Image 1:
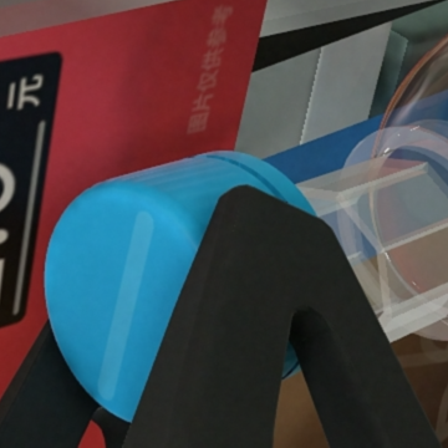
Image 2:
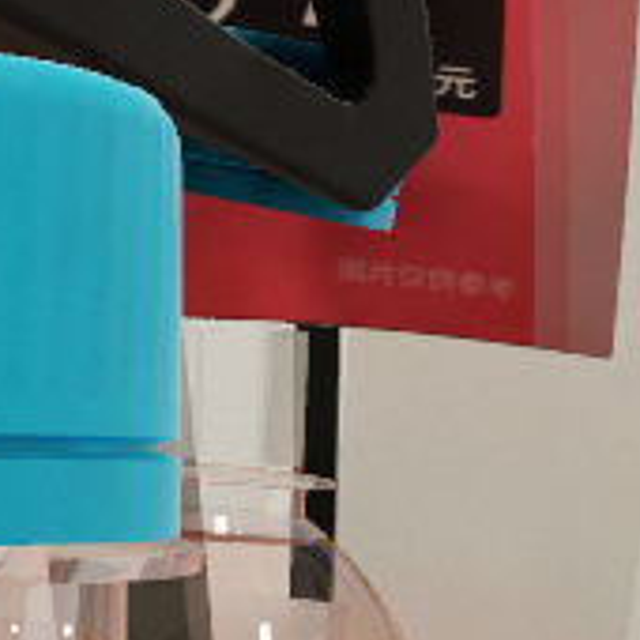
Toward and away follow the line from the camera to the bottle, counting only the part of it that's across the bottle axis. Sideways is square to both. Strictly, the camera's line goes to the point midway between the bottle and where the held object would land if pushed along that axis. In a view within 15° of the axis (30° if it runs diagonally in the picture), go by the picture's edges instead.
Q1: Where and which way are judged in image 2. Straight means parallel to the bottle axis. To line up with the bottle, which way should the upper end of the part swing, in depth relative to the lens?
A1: Away from the lens
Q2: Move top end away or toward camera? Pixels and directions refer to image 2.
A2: away
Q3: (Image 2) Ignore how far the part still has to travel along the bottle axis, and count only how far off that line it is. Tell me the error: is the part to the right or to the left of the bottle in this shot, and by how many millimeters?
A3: To the right, 5.6 millimeters
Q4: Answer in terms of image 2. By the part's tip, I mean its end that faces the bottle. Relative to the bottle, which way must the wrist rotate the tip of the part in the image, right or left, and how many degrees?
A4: Right, 8 degrees
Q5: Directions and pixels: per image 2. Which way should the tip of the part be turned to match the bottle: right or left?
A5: Right
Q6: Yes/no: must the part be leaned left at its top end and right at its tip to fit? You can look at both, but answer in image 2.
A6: yes
